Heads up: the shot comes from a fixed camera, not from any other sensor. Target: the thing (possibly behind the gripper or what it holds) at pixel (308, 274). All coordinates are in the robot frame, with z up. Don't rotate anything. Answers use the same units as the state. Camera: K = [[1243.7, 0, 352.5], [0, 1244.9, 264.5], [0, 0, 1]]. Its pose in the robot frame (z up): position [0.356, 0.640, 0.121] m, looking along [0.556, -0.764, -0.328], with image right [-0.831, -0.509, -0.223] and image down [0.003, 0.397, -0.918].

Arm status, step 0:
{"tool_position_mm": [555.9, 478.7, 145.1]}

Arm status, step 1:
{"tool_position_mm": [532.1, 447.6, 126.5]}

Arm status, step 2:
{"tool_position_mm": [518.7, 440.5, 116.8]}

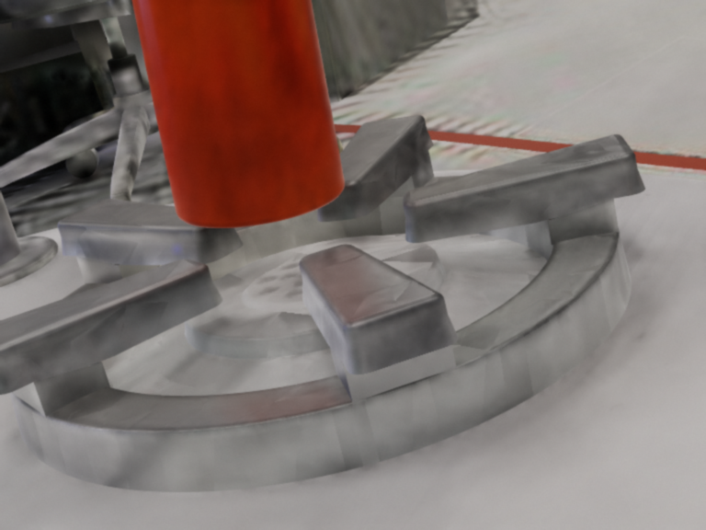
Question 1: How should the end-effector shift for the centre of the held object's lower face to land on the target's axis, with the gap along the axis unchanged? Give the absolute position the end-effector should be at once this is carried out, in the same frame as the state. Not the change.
[513.4, 438.1, 116.8]
